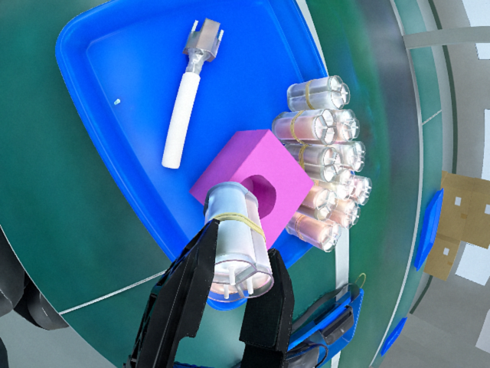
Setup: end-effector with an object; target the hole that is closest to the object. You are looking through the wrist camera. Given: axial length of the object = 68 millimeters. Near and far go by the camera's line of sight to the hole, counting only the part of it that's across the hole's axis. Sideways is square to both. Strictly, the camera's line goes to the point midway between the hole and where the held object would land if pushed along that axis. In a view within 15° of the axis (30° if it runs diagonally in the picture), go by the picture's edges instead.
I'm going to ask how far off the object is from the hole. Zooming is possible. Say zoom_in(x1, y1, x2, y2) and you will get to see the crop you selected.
zoom_in(120, 98, 390, 368)
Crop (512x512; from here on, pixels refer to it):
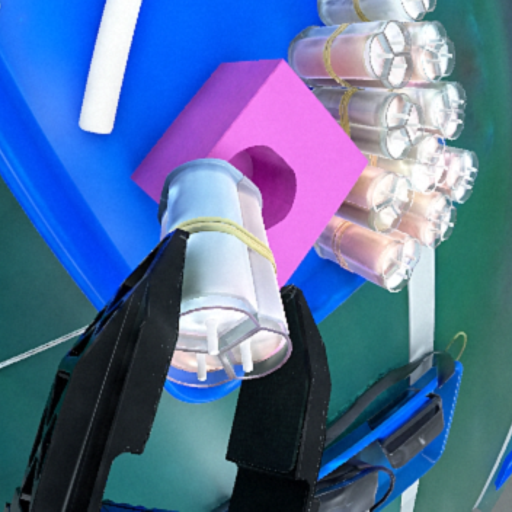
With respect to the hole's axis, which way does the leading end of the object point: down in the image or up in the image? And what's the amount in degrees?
Up, 26°
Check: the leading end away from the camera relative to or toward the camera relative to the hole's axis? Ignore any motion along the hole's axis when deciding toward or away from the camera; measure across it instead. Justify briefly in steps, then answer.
Leading end at (208, 205), hole at (257, 192)
Gap along the axis ≈ 9.4 mm
Pushed straight in, it lands at (198, 198)
Its miss has a component of 48.9 px toward the camera
Scale that way ≈ 2.18 px/mm
Offset = 48.9 / 2.18 = 22.4 mm
So: Toward
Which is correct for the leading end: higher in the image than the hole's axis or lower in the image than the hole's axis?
Lower
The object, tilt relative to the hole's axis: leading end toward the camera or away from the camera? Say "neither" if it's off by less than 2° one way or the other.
Away
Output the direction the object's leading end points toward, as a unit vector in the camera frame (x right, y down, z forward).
[-0.10, -0.48, 0.87]
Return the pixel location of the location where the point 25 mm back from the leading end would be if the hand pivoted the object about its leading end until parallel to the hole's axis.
(241, 227)
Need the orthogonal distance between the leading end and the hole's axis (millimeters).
26.1 mm
